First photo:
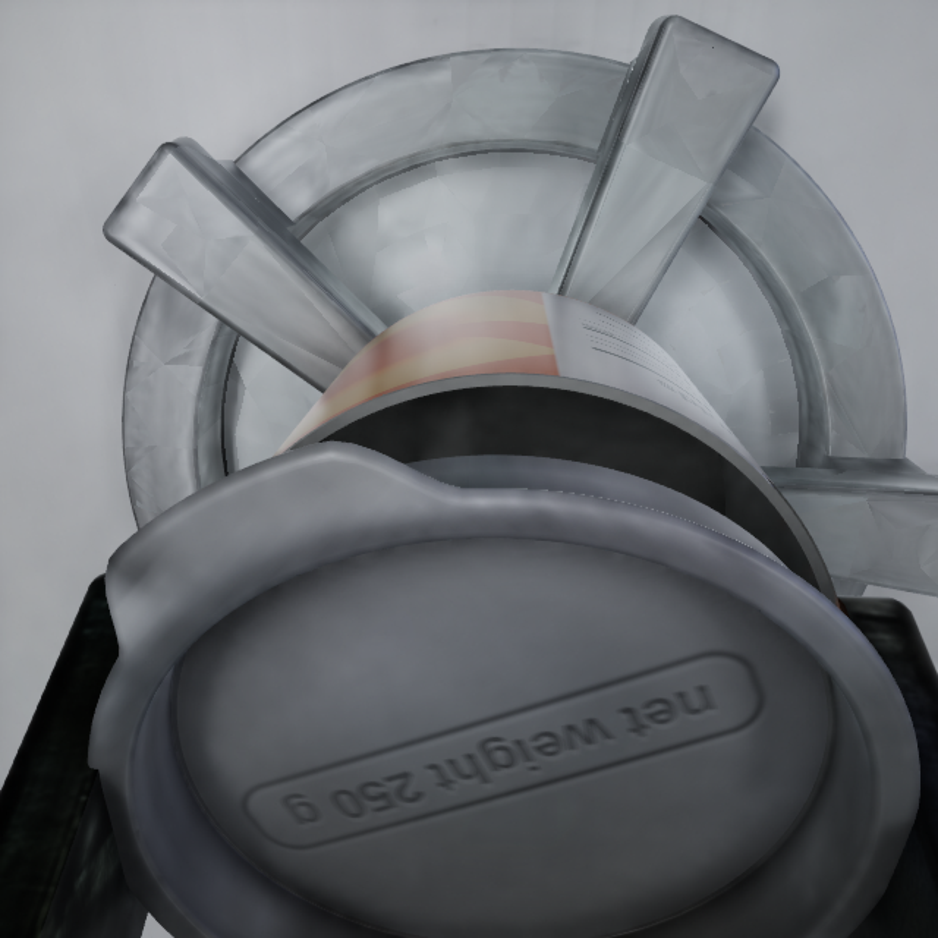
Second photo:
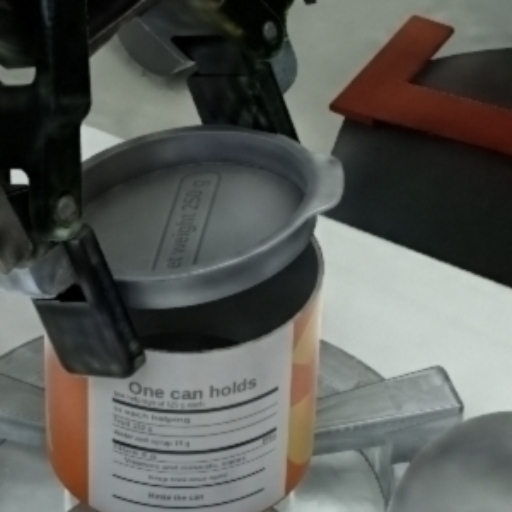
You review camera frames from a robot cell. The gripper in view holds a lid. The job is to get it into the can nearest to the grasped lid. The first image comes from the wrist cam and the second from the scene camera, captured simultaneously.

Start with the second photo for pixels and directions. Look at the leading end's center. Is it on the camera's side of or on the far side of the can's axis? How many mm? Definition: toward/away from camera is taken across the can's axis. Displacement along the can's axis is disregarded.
Far side, 0.9 mm
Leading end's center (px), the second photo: [186, 233]
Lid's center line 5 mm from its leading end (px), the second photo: [182, 215]
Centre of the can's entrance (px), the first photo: [508, 695]

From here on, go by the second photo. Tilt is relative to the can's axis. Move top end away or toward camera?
toward
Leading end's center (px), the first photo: [497, 745]
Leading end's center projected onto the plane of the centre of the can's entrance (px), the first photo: [499, 696]
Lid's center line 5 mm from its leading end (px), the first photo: [497, 791]
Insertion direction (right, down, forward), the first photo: [0.04, -0.31, 0.95]
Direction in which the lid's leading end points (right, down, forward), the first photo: [0.04, -0.52, 0.86]
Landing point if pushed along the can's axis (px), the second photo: [185, 261]

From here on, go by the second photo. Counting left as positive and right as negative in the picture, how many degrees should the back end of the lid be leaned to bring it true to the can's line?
-11°

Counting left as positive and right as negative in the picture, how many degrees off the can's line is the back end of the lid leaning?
11°
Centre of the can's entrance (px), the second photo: [184, 263]
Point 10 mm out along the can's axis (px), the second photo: [184, 229]
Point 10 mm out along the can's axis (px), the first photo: [508, 757]

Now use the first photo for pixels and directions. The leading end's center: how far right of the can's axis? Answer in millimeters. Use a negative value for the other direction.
-1.0

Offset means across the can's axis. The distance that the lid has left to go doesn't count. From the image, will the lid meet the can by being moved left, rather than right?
No
